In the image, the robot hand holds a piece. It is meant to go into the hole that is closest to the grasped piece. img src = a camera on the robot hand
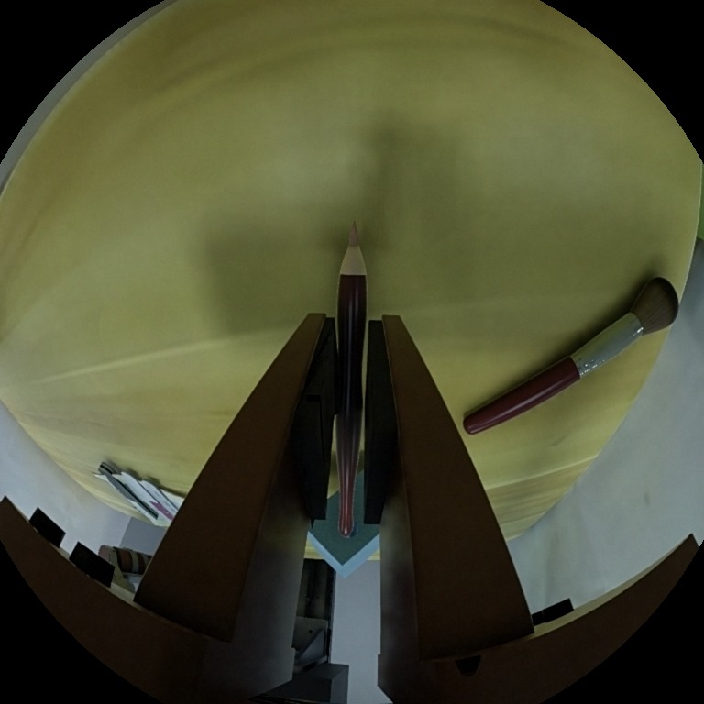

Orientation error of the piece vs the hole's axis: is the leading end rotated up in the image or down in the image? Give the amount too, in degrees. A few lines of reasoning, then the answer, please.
Leading end at [345, 536]
50 mm back along its center line: [348, 442]
If it were straight, that would be at [343, 488]
The difference has a component of 50.5 px up in the image
At about 3.1 px/mm, that's 50.5 / 3.1 = 16.3 mm
Its tail end leans asin(16.3 / 50) = 19° that way, so its leading end points down in the image
=> 19 deg down
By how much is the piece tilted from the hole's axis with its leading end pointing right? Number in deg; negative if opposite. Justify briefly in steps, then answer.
Leading end at [345, 536]
50 mm back along its center line: [348, 442]
If it were straight, that would be at [343, 488]
The difference has a component of 3.6 px right
At about 3.66 px/mm, that's 3.6 / 3.66 = 1.0 mm
Its tail end leans asin(1.0 / 50) = 1° that way, so its leading end points left
=> -1
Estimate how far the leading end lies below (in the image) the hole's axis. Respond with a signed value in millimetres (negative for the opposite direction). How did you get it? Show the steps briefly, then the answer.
Leading end at [345, 536], hole at [348, 528]
Gap along the axis ≈ 17.8 mm
Pushed straight in, it lands at [346, 545]
Its miss has a component of 17.4 px down in the image
Scale that way ≈ 1.93 px/mm
Offset = 17.4 / 1.93 = 9.0 mm
=> 9.0
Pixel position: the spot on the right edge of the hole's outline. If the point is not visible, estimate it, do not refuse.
[358, 528]
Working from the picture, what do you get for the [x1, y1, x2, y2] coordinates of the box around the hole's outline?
[338, 519, 358, 537]
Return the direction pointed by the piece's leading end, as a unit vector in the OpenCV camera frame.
[-0.03, 0.95, 0.31]
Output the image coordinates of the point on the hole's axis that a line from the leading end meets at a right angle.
[348, 517]
